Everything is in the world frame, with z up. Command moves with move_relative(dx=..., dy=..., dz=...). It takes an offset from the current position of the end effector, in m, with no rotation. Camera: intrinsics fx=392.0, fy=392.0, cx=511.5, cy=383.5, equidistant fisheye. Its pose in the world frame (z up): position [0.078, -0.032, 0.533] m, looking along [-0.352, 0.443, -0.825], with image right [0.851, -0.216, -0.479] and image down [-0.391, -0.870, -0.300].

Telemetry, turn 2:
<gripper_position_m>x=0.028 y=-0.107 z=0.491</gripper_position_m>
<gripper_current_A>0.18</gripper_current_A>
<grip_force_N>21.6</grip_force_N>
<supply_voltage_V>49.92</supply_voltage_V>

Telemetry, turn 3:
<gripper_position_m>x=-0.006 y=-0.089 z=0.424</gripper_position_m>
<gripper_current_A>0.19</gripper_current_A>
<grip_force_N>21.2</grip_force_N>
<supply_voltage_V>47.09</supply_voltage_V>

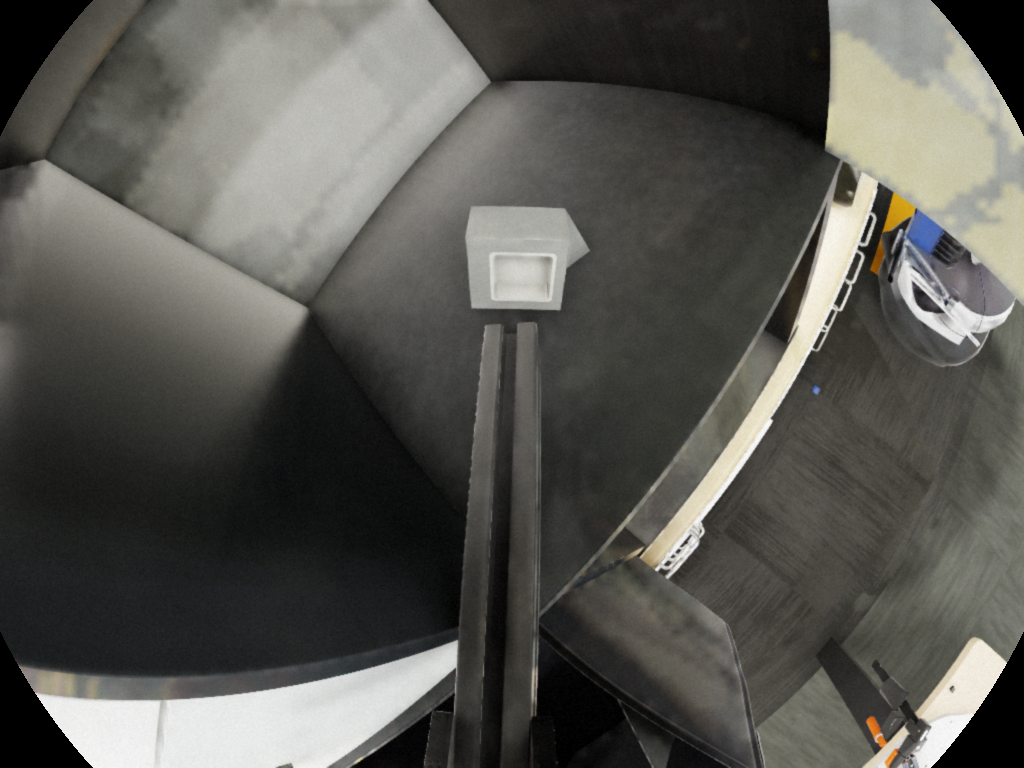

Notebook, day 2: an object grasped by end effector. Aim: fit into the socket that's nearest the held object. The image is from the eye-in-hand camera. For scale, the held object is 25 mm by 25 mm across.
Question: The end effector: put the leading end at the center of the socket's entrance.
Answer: move_relative(dx=0.016, dy=0.028, dz=0.007)

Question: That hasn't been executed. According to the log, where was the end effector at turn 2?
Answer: x=0.028 y=-0.107 z=0.491

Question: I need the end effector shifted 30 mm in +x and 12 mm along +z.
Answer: move_relative(dx=0.030, dy=0.000, dz=0.012)
